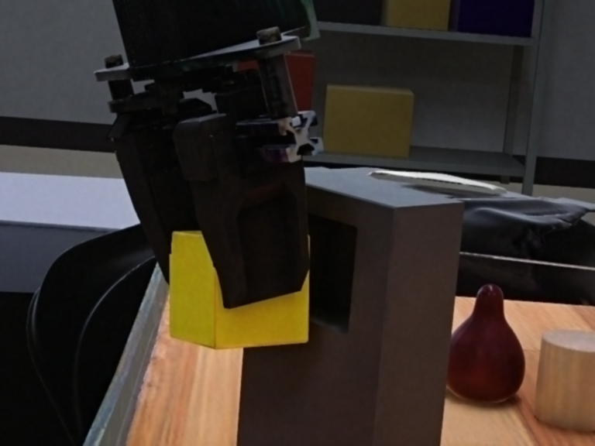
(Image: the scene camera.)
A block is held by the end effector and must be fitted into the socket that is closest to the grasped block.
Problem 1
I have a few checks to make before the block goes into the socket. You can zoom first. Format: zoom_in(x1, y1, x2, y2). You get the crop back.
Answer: zoom_in(150, 120, 430, 400)
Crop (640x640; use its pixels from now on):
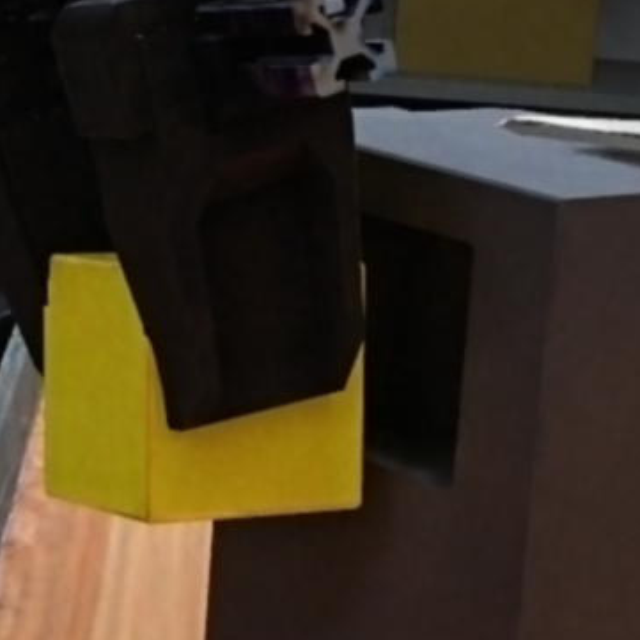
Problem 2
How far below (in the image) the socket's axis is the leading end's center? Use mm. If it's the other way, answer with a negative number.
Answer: 2.8
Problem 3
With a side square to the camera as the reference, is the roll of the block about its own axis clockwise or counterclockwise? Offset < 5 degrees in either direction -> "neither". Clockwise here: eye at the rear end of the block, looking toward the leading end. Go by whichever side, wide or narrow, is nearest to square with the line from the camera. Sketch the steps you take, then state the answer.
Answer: Across its leading end, its midline runs from (304, 494) to (306, 254)
Square to the camera, that would run from (311, 495) to (299, 254)
So it's rolled about 7° clockwise
Answer: clockwise
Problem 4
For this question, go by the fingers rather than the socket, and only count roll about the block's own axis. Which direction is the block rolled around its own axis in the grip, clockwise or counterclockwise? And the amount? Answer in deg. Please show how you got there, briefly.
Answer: Across its leading end, its midline runs from (304, 494) to (306, 254)
Square in the fingers, that would run from (304, 494) to (305, 254)
So it's rolled about 1° clockwise
Answer: clockwise, 1 degree
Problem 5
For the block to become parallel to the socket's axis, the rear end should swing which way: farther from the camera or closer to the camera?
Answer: closer
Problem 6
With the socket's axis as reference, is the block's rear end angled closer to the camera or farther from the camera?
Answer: farther
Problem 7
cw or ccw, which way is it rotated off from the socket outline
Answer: ccw
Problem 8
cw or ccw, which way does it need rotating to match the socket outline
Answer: cw
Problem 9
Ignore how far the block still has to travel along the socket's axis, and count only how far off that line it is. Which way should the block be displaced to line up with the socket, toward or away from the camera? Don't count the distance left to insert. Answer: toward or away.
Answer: toward
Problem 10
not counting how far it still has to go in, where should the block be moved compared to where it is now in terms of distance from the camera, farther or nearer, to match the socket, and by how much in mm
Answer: nearer, 8.7 mm
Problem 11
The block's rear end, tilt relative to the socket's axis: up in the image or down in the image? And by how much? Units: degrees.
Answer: up, 3 degrees
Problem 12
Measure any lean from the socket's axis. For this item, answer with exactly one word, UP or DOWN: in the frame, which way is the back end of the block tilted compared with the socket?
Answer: UP
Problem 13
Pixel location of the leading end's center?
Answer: (305, 374)
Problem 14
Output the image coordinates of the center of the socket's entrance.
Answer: (384, 342)
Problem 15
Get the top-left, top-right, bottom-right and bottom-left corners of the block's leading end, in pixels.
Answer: (249, 248), (367, 260), (364, 509), (247, 481)
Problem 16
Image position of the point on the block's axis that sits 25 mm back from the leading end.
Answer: (124, 383)
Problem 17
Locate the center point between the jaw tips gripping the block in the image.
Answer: (207, 387)
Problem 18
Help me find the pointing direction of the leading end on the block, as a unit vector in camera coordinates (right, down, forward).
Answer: [0.85, -0.02, 0.52]
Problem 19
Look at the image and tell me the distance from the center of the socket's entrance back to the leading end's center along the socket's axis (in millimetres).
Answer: 6.0 mm
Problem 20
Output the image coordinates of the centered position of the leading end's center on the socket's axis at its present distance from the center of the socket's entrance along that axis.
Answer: (347, 347)
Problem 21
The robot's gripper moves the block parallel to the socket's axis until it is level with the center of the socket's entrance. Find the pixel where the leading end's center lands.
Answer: (342, 370)
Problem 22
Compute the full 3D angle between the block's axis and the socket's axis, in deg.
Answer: 8 degrees
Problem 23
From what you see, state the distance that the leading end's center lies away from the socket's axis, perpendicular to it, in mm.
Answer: 9.1 mm
